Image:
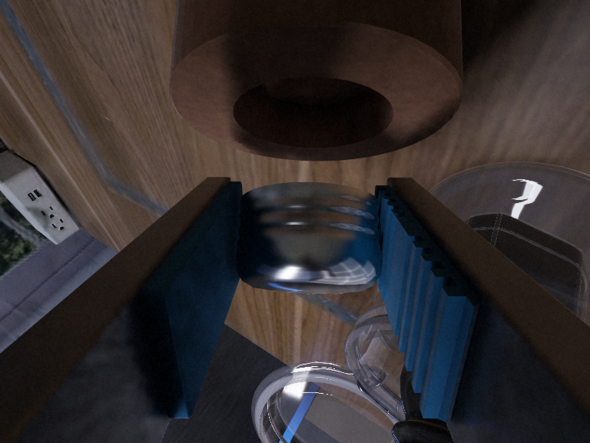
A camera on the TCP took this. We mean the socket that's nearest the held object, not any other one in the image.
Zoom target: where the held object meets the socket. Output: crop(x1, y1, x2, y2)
crop(150, 40, 480, 370)
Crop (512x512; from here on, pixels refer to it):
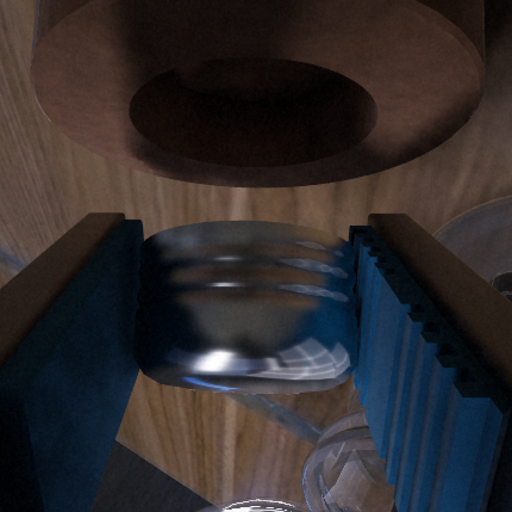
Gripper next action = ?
Swing the held object's back end 6° farther from the camera, pivoting on its leading end. Shift the held object 9 mm closer to the camera. Then push it straight in.
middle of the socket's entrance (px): [251, 125]
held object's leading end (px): [247, 257]
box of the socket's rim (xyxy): [128, 57, 377, 167]
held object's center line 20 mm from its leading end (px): [243, 385]
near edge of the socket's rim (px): [254, 57]
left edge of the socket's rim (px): [131, 122]
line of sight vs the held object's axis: 74°
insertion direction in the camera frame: [0.04, -0.99, 0.12]
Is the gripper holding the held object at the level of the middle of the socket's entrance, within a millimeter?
no
